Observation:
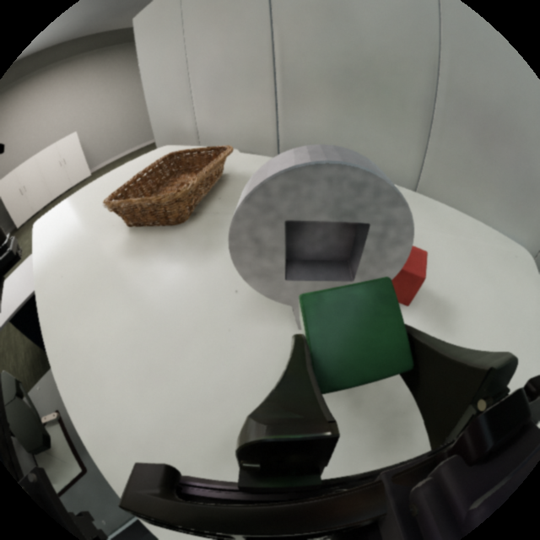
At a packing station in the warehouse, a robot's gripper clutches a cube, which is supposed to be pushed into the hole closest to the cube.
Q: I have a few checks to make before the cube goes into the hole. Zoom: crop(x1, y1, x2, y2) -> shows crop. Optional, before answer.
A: crop(200, 200, 440, 440)
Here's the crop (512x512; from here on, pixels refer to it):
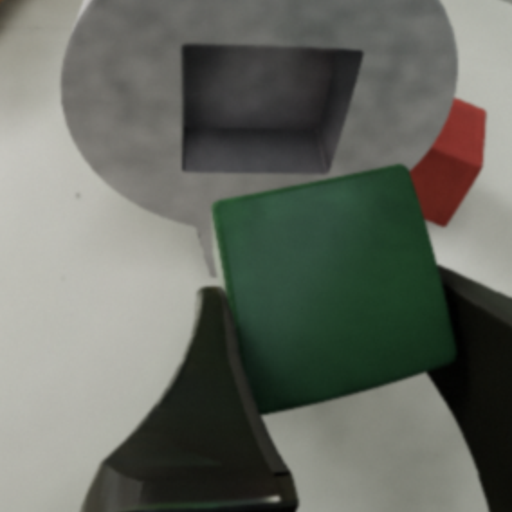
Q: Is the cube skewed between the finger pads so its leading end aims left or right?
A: Left
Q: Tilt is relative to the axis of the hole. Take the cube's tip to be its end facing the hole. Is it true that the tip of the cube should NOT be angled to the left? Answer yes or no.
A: yes
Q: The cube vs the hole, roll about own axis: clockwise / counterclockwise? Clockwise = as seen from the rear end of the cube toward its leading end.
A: Counterclockwise
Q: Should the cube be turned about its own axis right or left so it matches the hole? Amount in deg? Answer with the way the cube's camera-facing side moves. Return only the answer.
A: Right, 5°
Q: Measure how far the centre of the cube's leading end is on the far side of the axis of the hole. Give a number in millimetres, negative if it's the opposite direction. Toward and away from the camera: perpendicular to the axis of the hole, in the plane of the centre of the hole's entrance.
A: 8.3
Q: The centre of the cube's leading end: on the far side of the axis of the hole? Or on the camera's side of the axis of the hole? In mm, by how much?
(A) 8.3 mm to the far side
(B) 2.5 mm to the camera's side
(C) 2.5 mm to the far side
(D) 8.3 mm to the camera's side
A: A
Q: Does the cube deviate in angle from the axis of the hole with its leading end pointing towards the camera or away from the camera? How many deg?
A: Towards, 21°
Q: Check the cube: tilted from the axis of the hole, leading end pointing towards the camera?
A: Yes
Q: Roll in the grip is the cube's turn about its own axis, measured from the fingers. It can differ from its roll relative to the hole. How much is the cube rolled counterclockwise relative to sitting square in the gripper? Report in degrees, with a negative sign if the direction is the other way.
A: 7
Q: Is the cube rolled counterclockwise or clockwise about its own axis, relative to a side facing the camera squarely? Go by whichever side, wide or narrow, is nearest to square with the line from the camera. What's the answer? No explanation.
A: Clockwise
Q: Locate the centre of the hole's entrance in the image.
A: (265, 117)
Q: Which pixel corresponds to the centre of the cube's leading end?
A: (297, 211)
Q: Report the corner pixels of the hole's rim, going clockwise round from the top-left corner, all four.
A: (181, 43), (364, 50), (328, 174), (181, 172)
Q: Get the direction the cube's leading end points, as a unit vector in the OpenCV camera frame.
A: [-0.14, -0.90, 0.42]
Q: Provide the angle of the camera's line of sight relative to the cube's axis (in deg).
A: 76°
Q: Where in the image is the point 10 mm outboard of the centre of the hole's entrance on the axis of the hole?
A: (269, 139)
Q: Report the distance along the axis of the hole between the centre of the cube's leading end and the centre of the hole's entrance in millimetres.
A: 31.2 mm
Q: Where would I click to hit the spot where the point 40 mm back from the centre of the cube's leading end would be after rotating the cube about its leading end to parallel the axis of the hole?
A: (314, 346)
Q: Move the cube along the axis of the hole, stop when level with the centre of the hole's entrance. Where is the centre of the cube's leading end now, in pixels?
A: (285, 133)
